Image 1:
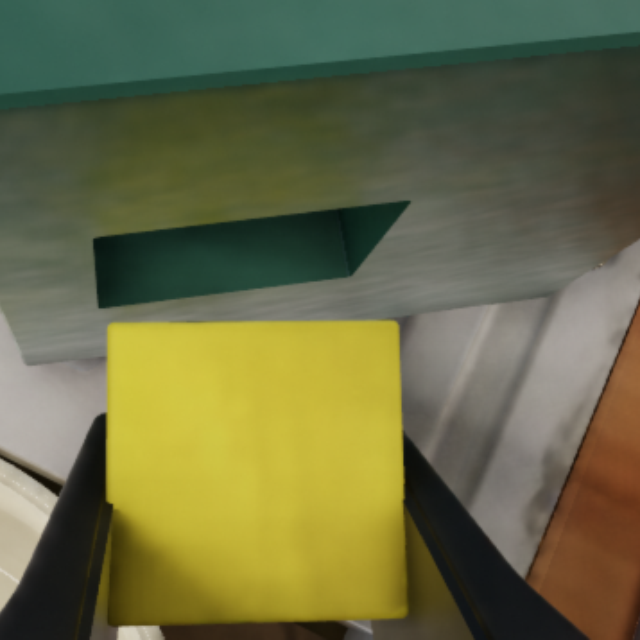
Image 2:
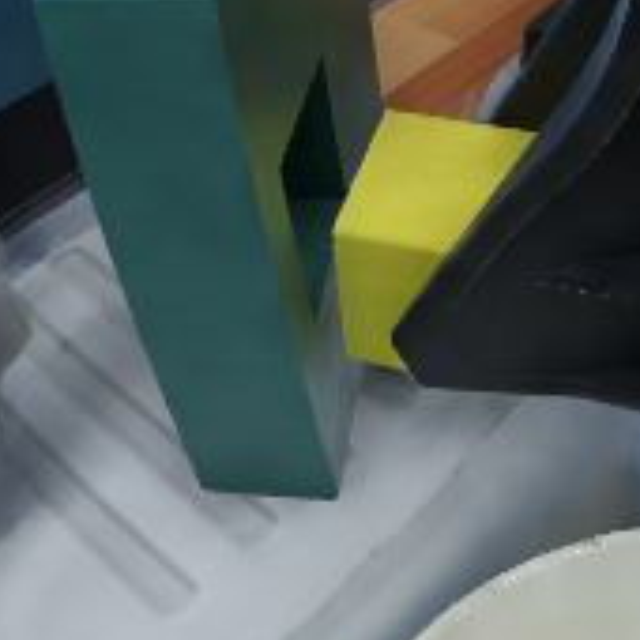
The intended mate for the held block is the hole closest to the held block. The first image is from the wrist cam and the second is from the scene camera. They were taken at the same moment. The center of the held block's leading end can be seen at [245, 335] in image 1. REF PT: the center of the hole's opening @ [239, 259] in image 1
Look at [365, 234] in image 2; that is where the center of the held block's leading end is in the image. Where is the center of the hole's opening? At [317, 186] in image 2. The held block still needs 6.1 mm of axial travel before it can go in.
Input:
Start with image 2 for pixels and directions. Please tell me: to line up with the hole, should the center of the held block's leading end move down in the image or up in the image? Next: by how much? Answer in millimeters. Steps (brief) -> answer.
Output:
Leading end at [365, 234], hole at [317, 186]
Gap along the axis ≈ 6.1 mm
Pushed straight in, it lands at [328, 233]
Its miss has a component of 46.3 px down in the image
Scale that way ≈ 6.33 px/mm
Offset = 46.3 / 6.33 = 7.3 mm
Final answer: Up, 7.3 mm
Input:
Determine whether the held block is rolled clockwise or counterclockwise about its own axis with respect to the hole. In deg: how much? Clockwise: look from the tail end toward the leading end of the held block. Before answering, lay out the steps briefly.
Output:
Across its leading end, its midline runs from [338, 299] to [389, 175]
Matched to the hole, that would run from [338, 296] to [389, 178]
So it's rolled about 3° counterclockwise
Final answer: Counterclockwise, 3°
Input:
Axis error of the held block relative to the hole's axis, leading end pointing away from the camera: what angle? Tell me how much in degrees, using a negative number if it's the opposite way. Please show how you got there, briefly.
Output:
If it were straight, the held block would be seen about 78° from end-on
It's seen about 76° from end-on
Its tail end leans 78 - 76 = 2° toward the camera, so its leading end points away from the camera
Final answer: 2
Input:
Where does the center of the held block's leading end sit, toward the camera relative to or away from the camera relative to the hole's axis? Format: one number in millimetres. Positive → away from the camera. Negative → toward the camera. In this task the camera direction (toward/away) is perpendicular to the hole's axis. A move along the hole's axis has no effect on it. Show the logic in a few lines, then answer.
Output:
Image 2: leading end at [365, 234], hole at [317, 186]
Image 1: leading end at [245, 335], hole at [239, 259]
Let g be the gap along the axis, d the offset away from image 2's camera, and s the offset downward in image 2
s ≈ 7.3 mm
In image 2 it looks 7.7 mm out along the axis: 0.97 g + 0.25 d - 0.01 s = 7.7
In image 1 it looks -0.7 mm across the axis (right is positive): 0.67 d - 0.74 s = -0.7
Solving: g = 6.2 mm, d = 7.0 mm
Final answer: 7.0
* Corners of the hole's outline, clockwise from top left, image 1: [92, 237], [412, 199], [351, 276], [98, 309]
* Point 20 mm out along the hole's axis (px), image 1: [269, 450]
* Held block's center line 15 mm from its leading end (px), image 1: [247, 471]
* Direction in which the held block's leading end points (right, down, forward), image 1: [-0.02, -0.99, 0.15]
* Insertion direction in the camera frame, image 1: [-0.16, -0.96, 0.22]
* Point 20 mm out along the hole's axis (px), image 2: [444, 188]
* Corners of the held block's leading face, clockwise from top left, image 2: [385, 107], [393, 236], [346, 360], [330, 230]
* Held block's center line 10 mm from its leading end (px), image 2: [425, 244]
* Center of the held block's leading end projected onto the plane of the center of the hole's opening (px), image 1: [237, 282]
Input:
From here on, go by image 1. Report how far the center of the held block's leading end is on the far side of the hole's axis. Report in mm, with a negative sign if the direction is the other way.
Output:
10.2
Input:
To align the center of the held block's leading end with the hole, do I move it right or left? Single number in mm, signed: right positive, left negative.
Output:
0.6
